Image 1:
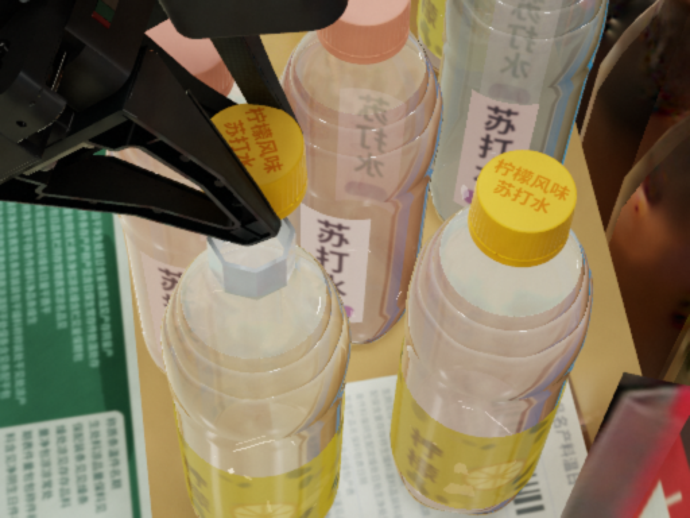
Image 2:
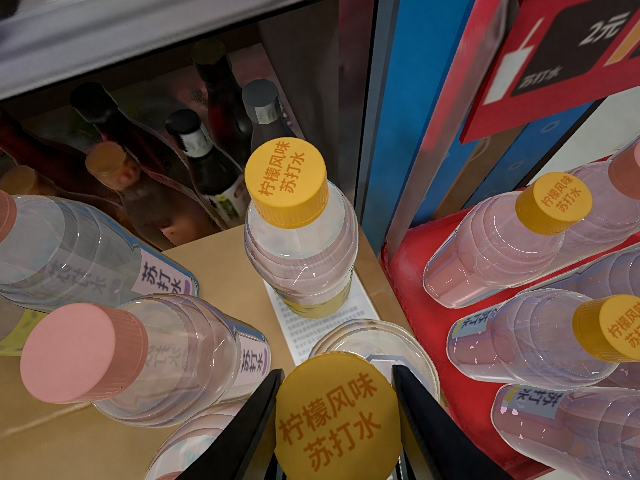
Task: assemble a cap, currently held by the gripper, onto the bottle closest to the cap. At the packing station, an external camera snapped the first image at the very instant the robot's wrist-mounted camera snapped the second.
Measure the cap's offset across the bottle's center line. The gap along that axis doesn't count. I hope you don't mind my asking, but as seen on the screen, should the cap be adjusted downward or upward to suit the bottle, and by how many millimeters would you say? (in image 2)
Upward, 2.6 mm

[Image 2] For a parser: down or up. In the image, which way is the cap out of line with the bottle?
down

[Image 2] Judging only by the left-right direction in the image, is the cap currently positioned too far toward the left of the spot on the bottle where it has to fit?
Yes

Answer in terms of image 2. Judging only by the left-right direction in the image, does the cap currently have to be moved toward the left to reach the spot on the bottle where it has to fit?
No

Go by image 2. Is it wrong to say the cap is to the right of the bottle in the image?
Yes
